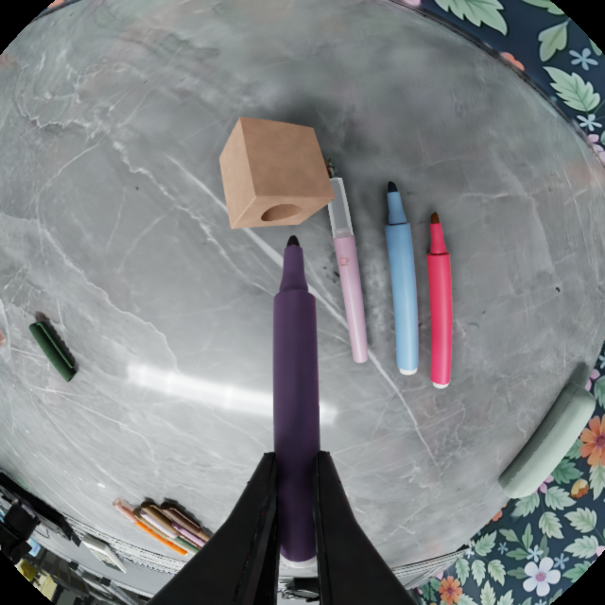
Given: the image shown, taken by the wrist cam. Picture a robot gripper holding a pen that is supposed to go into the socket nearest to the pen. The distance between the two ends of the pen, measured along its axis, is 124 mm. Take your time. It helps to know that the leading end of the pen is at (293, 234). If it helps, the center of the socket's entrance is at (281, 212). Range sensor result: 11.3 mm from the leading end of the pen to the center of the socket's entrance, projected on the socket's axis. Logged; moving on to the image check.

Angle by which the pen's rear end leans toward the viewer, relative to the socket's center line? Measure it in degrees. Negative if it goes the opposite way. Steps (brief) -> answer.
If it were straight, the pen would be seen about 75° from end-on
It's seen about 57° from end-on
Its rear end leans 75 - 57 = 18° toward the viewer, so its leading end points away from the viewer
Final answer: +18
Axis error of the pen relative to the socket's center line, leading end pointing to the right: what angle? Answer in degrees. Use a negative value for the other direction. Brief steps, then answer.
Leading end at (293, 234)
50 mm back along its center line: (295, 363)
If it were straight, that would be at (322, 358)
The difference has a component of 26.6 px to the left
At about 2.76 px/mm, that's 26.6 / 2.76 = 9.6 mm
Its rear end leans asin(9.6 / 50) = 11° that way, so its leading end points to the right
Final answer: +11
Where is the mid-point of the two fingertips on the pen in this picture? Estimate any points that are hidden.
(297, 465)
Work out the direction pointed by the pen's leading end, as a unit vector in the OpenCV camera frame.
[-0.02, -0.95, 0.32]
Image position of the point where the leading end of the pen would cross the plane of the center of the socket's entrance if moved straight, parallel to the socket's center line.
(287, 208)
